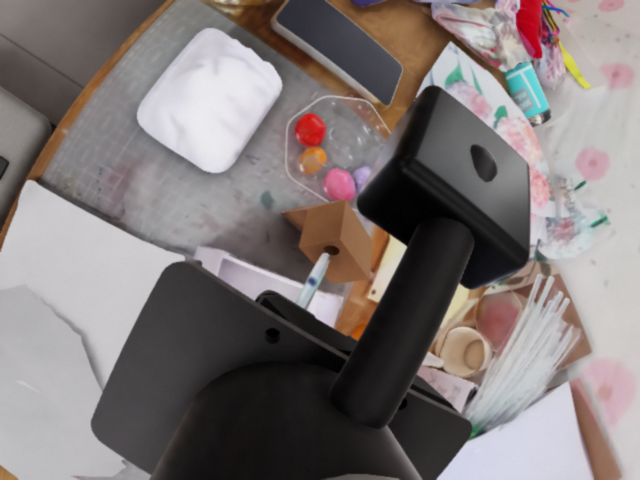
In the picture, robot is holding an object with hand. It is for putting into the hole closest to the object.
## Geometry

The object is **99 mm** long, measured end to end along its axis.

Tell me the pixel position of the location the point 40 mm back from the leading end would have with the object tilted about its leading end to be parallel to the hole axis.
[317, 308]
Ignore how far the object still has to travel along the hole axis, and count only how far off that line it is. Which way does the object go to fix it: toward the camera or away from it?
Toward the camera, 3.6 mm.
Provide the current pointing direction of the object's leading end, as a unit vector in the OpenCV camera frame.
[0.38, -0.69, 0.61]
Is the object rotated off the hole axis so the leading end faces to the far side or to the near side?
far side
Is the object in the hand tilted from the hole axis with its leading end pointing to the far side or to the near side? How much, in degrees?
far side, 3°
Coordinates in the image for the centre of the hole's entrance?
[331, 250]
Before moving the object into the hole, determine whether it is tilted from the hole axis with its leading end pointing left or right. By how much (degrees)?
right, 13°
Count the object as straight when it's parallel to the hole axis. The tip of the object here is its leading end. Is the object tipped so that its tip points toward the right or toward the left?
Its tip points toward the right.
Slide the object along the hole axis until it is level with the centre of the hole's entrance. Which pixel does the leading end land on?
[327, 252]
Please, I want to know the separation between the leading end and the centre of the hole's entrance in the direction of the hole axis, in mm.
1.7 mm
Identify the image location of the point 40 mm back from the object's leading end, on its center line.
[302, 302]
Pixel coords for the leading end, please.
[327, 255]
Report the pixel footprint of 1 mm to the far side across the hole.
0.9
